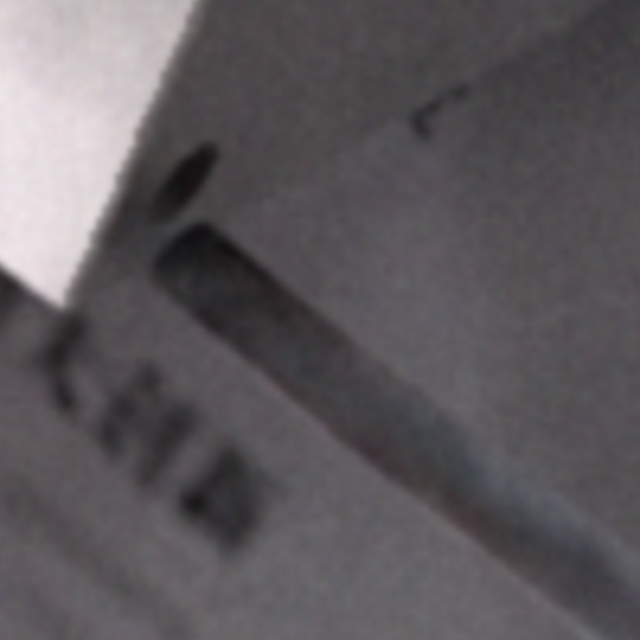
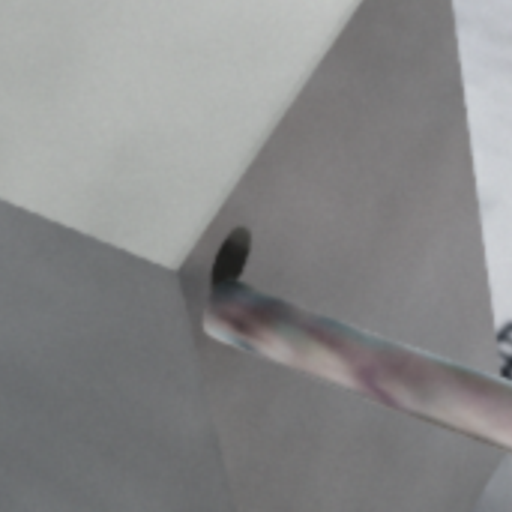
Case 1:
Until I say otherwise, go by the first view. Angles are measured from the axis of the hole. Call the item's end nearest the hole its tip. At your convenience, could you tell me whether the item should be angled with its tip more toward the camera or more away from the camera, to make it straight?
Toward
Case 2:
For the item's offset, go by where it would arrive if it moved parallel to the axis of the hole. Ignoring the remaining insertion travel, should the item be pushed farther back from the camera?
No.
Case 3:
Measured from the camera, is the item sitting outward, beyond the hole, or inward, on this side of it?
Outward
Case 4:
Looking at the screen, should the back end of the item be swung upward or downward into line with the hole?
upward
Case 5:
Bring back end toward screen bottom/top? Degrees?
Toward screen top, 2°
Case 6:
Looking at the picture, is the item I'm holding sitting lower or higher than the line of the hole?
lower
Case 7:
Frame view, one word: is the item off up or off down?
down
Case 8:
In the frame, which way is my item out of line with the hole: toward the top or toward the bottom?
bottom
